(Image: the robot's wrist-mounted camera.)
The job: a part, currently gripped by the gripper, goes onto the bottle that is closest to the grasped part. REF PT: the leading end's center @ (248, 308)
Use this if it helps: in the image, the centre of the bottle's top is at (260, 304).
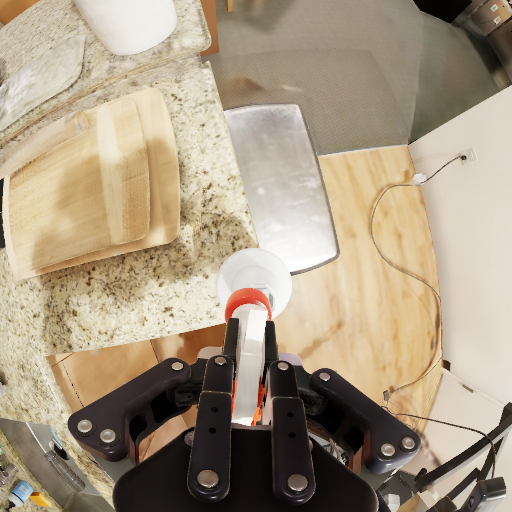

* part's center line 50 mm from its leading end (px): (248, 347)
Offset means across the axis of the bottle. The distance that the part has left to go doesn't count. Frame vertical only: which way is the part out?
Toward the bottom
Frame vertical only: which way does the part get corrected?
Toward the top
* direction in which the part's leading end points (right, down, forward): [-0.03, -0.26, 0.97]
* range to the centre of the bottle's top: 19.6 cm
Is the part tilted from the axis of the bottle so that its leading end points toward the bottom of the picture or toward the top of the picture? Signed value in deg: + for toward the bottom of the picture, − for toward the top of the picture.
-13.2
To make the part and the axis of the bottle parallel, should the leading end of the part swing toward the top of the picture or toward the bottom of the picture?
down
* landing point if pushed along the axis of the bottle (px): (247, 306)
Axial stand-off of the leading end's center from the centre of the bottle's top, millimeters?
Hard to tell from nearly end-on: about 0 to 12 mm. A side view would help.
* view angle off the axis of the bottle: 13.5°
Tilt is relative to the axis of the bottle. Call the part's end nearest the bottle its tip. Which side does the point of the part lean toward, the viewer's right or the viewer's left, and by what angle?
The viewer's right, 1.7°
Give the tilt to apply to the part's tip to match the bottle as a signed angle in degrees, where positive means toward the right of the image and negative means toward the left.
-1.7°
